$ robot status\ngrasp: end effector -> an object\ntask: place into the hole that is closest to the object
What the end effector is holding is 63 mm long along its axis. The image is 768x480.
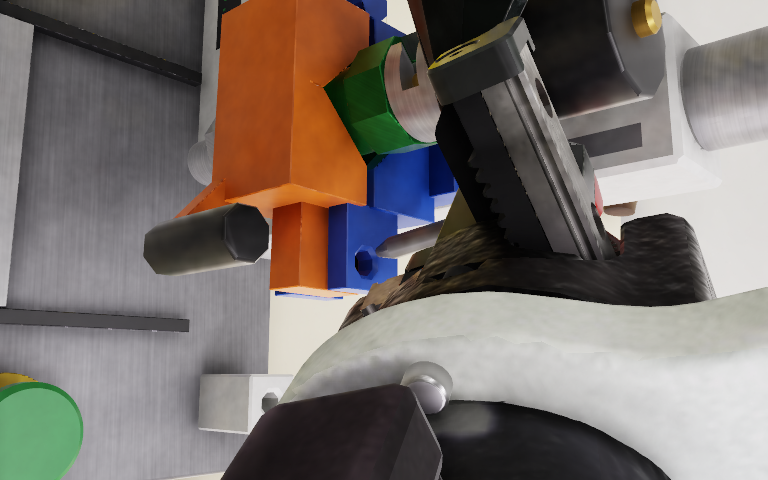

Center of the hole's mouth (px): (366, 262)
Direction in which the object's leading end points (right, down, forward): [-0.86, 0.28, 0.44]
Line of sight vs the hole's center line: 47.7 degrees
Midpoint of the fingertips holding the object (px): (548, 181)
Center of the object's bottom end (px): (377, 252)
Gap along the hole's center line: 2.3 mm
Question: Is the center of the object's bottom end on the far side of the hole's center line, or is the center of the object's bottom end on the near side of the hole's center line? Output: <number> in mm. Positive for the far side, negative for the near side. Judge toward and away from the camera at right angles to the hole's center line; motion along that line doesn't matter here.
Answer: +2.4
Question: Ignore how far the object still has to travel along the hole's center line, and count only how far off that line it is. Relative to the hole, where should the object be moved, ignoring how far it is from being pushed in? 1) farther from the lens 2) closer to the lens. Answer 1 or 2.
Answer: 2
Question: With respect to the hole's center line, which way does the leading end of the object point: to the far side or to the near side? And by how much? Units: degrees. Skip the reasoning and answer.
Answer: Near side, 14.2 degrees
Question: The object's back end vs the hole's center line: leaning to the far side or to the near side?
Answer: Far side
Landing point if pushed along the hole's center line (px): (371, 253)
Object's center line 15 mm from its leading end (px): (423, 238)
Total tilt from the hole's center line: 16.4 degrees
